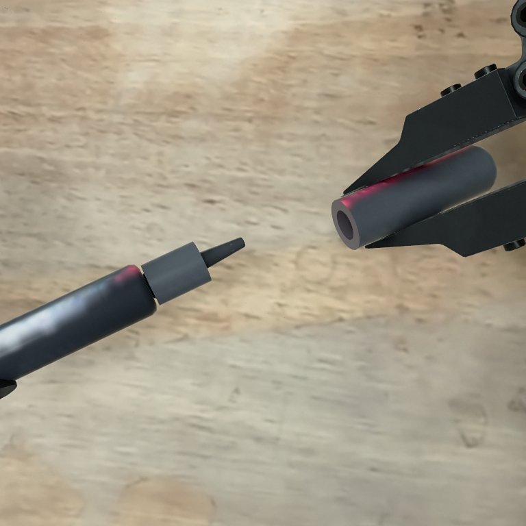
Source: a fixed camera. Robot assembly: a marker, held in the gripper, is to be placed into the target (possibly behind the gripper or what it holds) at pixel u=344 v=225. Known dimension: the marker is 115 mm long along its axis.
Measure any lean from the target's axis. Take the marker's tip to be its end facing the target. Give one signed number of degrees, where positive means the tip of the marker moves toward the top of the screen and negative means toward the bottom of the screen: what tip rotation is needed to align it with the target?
-3
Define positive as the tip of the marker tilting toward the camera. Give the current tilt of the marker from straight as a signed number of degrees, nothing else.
4
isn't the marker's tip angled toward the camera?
yes
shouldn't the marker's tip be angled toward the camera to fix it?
no
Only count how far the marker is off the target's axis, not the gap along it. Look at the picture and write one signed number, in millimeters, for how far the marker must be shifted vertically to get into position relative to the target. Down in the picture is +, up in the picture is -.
+7 mm
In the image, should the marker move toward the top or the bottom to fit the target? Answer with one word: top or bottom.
bottom
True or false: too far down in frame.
False
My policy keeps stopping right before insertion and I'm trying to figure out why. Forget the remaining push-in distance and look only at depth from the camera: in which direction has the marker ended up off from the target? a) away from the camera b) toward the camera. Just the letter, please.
b
